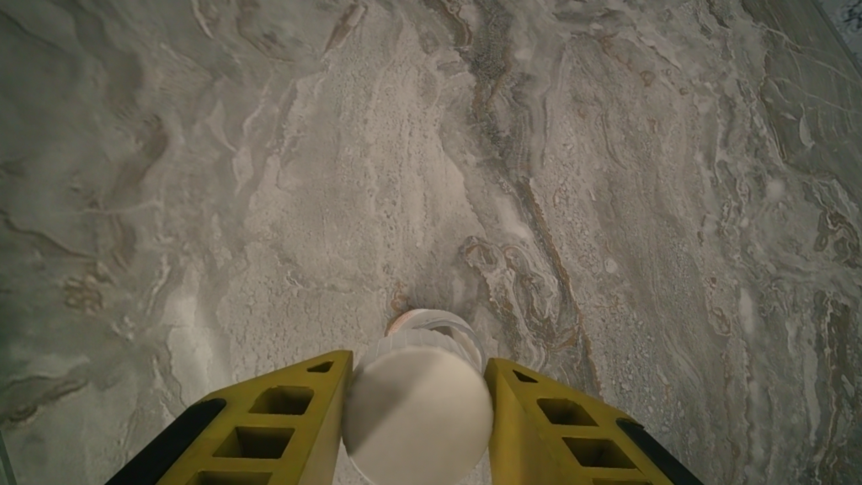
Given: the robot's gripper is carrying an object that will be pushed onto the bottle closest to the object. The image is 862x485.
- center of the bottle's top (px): [444, 365]
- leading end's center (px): [416, 395]
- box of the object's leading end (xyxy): [347, 328, 481, 461]
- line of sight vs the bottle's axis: 14°

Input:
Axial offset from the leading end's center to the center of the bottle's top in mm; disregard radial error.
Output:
Unclear when looking along the axis: roughly 18 to 34 mm. A side view would help.
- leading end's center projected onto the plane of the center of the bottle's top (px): [408, 375]
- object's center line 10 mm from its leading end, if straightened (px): [419, 404]

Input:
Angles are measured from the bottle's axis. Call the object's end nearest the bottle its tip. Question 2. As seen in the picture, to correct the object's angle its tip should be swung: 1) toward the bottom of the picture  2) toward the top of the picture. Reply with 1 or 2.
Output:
1

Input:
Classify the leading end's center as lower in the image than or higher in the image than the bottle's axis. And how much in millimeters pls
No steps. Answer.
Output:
lower, 3.4 mm

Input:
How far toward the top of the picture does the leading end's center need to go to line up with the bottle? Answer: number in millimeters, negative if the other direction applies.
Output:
3.4

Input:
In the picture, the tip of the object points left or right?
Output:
right

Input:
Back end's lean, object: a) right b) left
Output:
b
